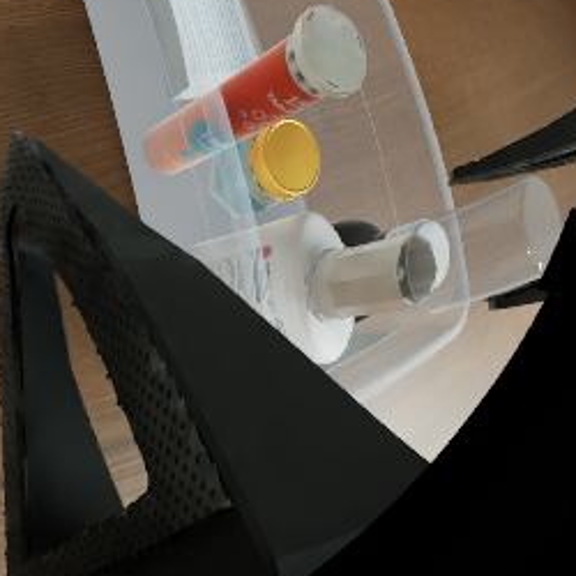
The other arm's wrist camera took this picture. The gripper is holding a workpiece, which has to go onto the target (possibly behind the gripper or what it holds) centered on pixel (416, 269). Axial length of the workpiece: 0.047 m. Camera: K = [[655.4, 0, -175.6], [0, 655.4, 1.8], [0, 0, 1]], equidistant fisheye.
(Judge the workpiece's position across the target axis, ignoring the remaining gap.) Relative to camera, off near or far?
Far
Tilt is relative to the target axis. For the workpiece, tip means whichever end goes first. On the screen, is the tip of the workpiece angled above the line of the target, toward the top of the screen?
No
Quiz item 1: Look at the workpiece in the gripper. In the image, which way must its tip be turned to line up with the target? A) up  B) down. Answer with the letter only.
A
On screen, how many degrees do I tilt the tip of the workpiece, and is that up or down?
5°, up
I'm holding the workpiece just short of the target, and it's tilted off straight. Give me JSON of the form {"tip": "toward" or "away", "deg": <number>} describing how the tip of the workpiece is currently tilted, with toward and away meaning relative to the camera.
{"tip": "toward", "deg": 3}
